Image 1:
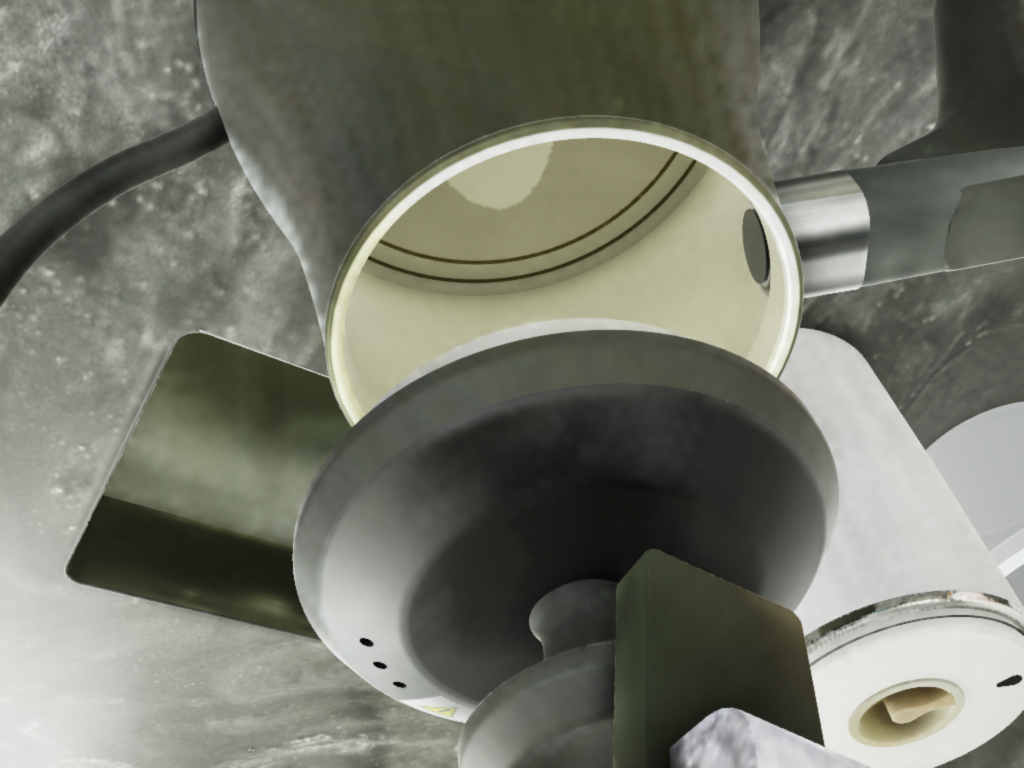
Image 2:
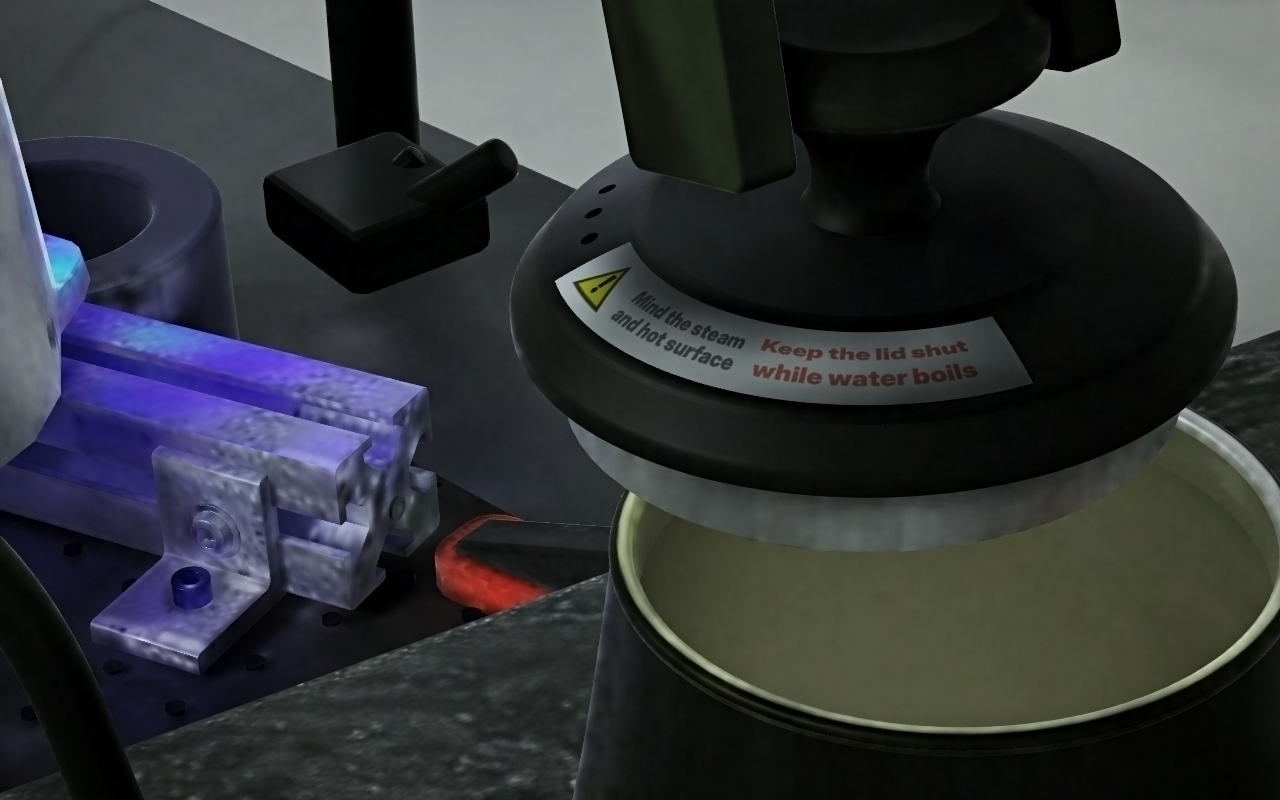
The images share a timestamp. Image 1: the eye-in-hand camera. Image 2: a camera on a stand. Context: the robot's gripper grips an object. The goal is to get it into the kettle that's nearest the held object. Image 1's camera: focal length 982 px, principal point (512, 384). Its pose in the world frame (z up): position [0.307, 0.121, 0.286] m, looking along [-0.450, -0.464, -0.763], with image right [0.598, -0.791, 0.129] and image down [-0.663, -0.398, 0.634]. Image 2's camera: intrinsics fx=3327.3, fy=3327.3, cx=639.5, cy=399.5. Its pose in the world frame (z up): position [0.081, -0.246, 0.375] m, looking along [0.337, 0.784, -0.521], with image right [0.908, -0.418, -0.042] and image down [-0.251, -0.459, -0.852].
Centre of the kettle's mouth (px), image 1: (569, 347)
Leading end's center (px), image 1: (557, 496)
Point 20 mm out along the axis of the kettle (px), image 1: (591, 426)
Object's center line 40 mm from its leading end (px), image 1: (608, 726)
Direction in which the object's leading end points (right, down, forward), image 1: [-0.12, -0.63, 0.77]
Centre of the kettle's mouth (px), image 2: (953, 529)
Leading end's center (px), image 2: (871, 383)
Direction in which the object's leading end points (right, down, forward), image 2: [0.04, 0.86, 0.52]
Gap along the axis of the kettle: 2.42 cm
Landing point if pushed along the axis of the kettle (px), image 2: (872, 562)
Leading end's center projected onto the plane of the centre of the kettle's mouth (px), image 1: (534, 396)

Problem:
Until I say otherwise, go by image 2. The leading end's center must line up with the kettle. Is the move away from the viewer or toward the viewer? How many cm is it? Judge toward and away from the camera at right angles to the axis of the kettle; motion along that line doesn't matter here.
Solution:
Away, 0.70 cm

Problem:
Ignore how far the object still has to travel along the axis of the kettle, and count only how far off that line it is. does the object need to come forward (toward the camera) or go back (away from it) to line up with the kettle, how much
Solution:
back, 7.0 mm

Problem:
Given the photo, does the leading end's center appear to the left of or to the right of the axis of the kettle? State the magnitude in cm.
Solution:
Left, 0.94 cm

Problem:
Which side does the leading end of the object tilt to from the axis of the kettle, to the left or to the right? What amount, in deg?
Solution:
Right, 0.1°

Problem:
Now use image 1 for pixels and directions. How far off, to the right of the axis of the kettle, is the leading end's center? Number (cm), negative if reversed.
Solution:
-0.78

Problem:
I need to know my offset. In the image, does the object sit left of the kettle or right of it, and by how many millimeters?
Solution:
Left of it, 7.8 mm
